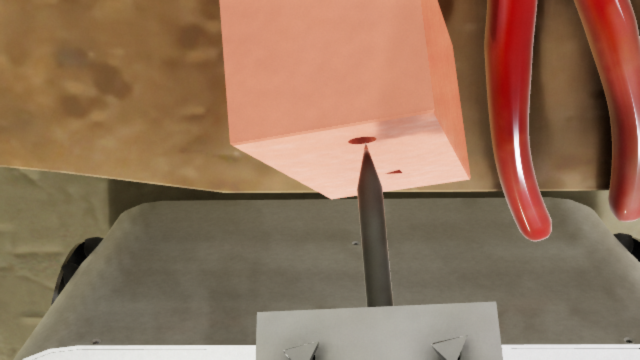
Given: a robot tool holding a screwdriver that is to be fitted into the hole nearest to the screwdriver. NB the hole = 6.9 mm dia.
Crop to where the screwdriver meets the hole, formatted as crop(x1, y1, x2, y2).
crop(290, 80, 430, 220)
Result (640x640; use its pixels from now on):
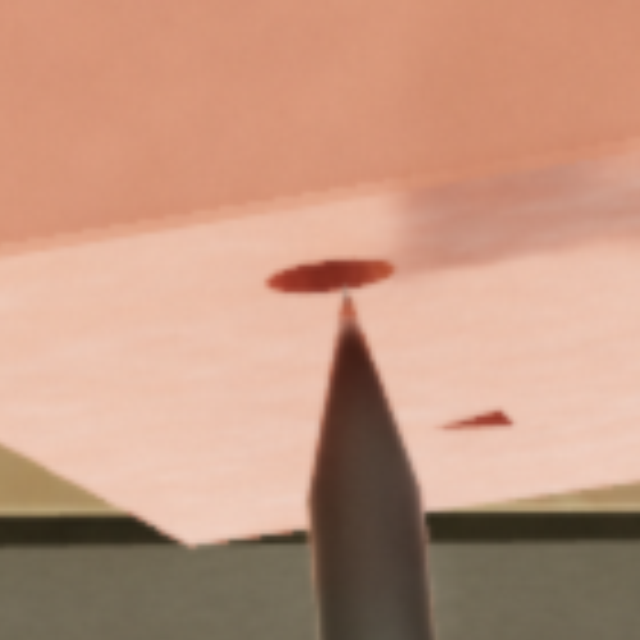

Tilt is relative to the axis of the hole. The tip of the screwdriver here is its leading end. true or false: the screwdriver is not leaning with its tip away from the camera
false

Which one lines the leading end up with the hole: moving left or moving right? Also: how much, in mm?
0.7 mm left

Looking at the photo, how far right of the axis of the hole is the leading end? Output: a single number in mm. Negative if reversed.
0.7

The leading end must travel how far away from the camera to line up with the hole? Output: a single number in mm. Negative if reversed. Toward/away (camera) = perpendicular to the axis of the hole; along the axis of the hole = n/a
-0.3
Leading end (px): [345, 283]
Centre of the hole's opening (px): [330, 276]
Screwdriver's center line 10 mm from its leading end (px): [361, 459]
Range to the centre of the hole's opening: 18.5 cm
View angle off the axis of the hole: 76°
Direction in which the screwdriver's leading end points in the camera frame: [-0.07, -0.93, 0.35]

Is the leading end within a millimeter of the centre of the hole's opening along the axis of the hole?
Yes
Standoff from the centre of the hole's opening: 0.4 mm
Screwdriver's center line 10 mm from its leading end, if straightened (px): [365, 467]
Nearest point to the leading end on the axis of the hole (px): [331, 283]
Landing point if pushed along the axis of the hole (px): [344, 276]
